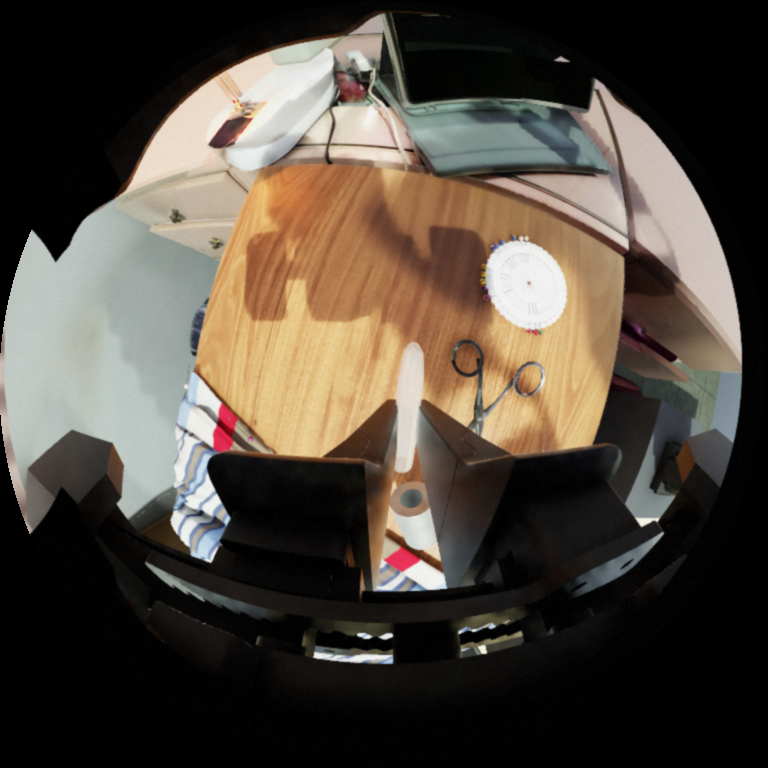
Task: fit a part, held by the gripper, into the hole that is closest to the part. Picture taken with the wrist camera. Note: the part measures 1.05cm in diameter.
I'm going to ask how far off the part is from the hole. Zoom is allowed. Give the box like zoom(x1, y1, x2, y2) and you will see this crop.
zoom(330, 390, 480, 540)
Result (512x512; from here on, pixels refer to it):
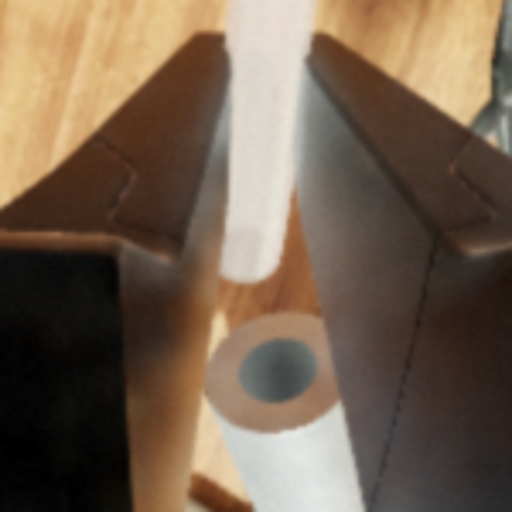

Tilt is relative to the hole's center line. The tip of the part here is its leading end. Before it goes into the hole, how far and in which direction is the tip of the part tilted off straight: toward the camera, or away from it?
12.4° away from the camera

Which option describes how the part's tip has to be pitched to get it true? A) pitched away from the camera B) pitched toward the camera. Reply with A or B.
B

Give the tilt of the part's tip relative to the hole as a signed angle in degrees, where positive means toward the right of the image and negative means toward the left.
-12.6°

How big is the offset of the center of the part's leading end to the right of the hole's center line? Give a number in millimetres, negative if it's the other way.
+0.3
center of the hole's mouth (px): x=278, y=370
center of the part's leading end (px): x=244, y=252
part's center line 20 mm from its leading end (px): x=254, y=168
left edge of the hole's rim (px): x=239, y=381
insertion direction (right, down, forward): [0.24, 0.84, 0.48]
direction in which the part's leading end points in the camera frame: [-0.01, 0.77, 0.64]
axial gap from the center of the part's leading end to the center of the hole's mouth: 30.9 mm
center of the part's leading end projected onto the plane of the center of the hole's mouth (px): x=280, y=369
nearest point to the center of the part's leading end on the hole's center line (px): x=242, y=252
